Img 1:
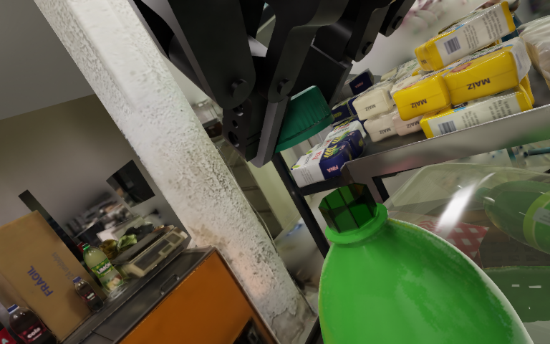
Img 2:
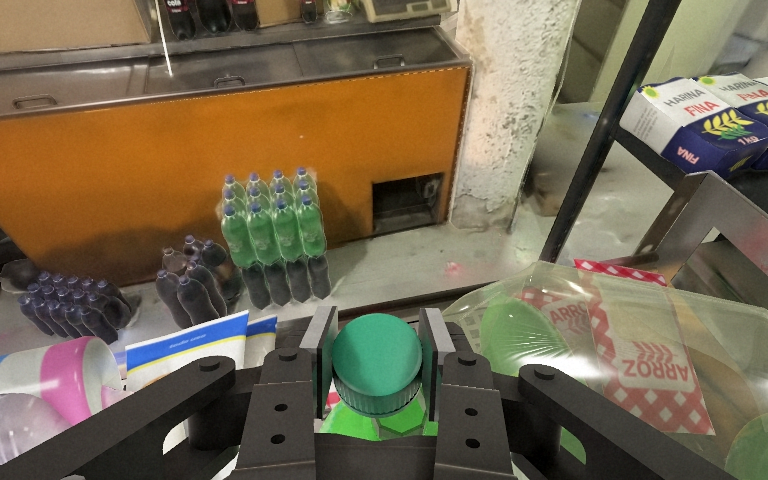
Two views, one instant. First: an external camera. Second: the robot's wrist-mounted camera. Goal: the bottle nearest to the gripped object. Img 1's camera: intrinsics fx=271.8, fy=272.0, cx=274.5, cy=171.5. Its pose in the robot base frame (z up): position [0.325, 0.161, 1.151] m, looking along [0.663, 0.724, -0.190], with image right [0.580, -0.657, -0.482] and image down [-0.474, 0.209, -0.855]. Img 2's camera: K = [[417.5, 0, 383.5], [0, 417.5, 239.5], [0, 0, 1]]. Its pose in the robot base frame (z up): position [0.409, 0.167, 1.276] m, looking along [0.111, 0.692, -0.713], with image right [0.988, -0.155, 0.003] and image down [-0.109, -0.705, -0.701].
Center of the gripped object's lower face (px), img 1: (301, 135)
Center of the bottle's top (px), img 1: (341, 196)
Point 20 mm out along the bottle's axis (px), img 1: (323, 161)
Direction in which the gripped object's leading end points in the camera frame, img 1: [0.47, 0.85, 0.21]
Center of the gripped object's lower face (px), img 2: (377, 373)
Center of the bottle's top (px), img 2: (400, 404)
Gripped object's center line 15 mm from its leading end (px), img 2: (377, 352)
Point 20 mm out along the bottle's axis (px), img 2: (402, 383)
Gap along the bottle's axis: 37.2 mm
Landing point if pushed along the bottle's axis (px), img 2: (378, 415)
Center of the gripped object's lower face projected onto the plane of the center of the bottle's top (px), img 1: (338, 206)
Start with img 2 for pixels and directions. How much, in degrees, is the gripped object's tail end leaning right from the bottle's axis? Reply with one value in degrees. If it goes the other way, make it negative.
-0.4
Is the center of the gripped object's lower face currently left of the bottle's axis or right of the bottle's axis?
Left
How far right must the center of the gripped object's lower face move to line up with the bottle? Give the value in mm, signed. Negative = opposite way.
9.1
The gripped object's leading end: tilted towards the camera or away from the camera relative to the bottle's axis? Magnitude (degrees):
Away, 1.4°
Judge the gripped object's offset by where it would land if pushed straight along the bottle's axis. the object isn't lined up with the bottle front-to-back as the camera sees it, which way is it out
forward, toward the camera
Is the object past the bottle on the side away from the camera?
No
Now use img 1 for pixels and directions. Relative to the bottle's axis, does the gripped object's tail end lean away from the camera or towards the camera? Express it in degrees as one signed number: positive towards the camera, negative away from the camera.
1.3
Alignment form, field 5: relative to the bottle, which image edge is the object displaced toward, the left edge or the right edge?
Left edge
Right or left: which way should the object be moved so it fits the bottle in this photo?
right
